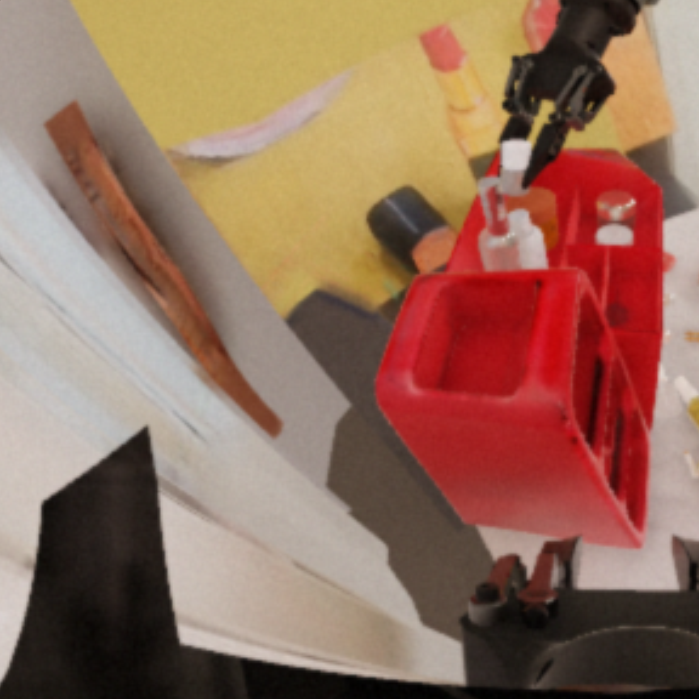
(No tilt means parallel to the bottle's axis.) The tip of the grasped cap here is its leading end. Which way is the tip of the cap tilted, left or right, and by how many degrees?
Left, 11 degrees
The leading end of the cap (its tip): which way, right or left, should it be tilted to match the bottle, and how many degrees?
Right, 11°
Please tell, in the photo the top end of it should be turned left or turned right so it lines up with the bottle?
left
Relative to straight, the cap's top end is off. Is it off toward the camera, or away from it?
away
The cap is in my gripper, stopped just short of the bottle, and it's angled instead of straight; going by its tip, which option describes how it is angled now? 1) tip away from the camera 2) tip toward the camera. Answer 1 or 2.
2
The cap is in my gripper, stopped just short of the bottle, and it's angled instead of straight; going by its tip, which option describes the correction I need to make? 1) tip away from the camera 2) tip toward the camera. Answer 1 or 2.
1
